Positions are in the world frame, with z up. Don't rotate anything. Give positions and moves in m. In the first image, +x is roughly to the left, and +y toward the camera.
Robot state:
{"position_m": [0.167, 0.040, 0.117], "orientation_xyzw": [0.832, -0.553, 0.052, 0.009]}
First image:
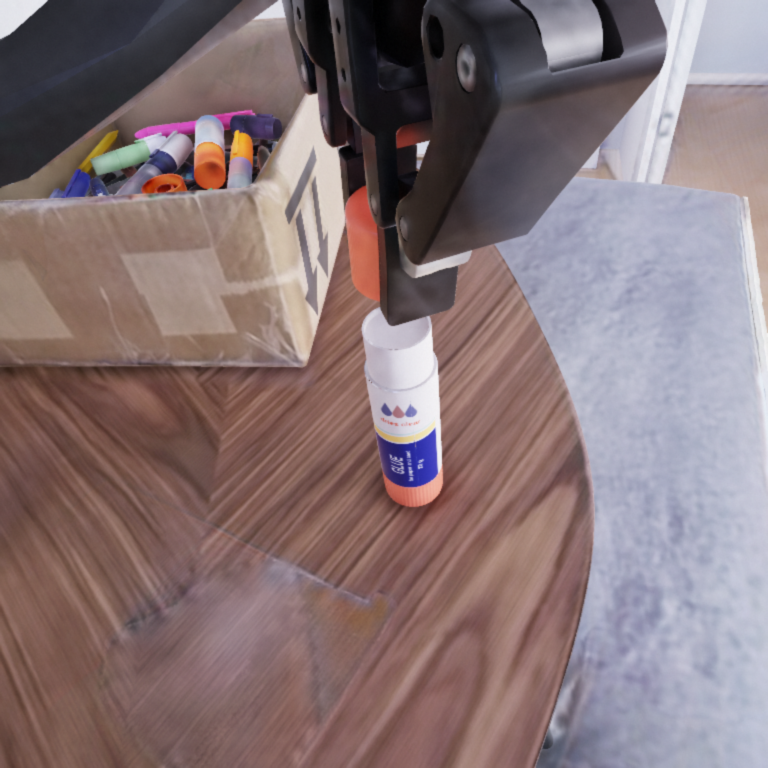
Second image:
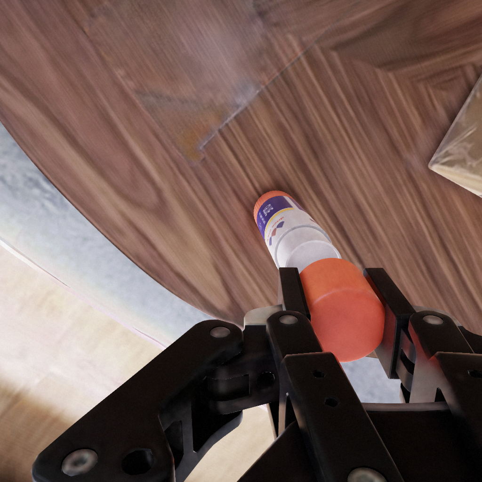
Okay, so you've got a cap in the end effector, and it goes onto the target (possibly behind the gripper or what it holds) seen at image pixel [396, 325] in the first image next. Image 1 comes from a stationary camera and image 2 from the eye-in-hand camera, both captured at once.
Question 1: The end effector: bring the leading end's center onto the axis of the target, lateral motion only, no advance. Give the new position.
[0.168, 0.041, 0.117]
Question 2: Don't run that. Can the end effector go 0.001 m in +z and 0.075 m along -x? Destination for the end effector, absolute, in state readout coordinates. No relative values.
[0.092, 0.040, 0.118]
